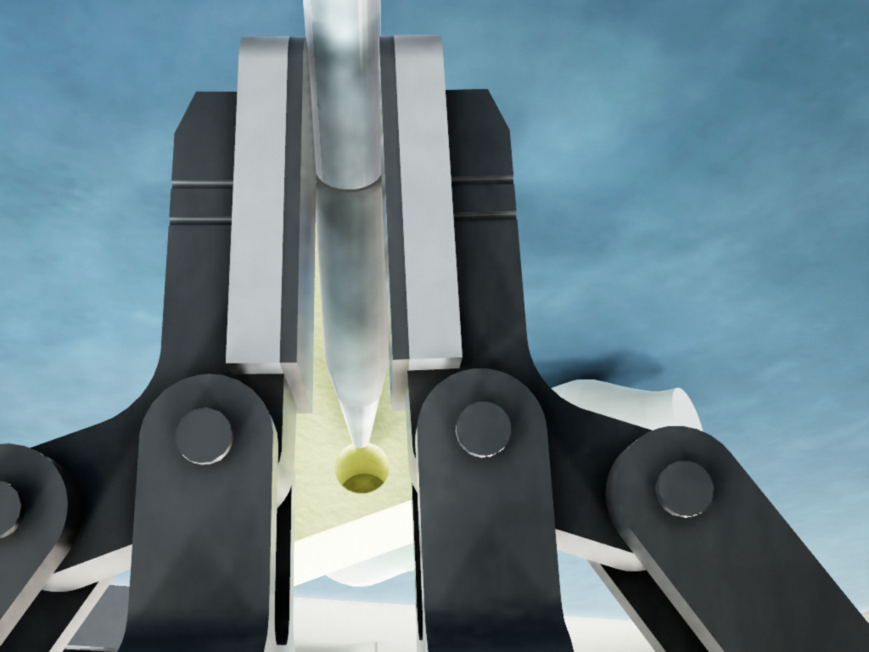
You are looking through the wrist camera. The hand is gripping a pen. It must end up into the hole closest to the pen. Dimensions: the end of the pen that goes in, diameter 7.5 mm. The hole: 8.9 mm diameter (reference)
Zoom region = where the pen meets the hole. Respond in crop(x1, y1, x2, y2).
crop(250, 290, 490, 530)
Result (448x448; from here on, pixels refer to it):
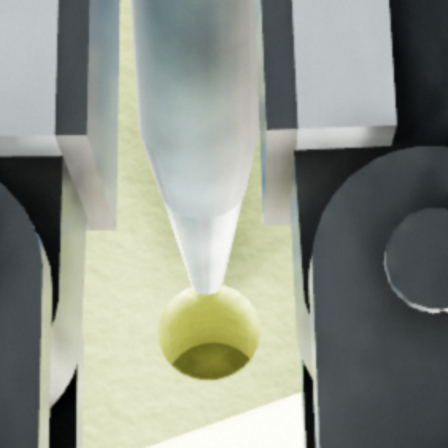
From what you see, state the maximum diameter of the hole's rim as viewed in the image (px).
103 px
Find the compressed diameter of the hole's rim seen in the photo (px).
96 px
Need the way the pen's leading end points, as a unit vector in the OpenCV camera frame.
[-0.03, 0.70, 0.72]
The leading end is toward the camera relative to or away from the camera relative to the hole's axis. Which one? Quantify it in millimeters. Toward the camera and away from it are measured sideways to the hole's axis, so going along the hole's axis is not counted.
Away, 4 mm
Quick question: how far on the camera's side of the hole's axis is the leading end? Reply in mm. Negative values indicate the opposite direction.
-4
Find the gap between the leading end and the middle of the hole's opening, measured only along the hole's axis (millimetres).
1 mm
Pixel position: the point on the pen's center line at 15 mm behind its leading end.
[202, 169]
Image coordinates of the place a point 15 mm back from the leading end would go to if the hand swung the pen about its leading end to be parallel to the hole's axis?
[202, 209]
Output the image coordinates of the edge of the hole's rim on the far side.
[206, 283]
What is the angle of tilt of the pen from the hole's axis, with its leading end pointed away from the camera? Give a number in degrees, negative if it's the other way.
-15
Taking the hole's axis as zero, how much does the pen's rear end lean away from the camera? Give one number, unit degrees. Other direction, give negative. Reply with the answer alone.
+15
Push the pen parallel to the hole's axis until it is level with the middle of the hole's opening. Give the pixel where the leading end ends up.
[207, 285]
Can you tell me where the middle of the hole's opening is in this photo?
[209, 331]
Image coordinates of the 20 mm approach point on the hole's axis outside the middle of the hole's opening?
[203, 236]
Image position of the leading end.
[207, 281]
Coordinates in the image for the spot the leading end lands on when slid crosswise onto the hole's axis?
[208, 327]
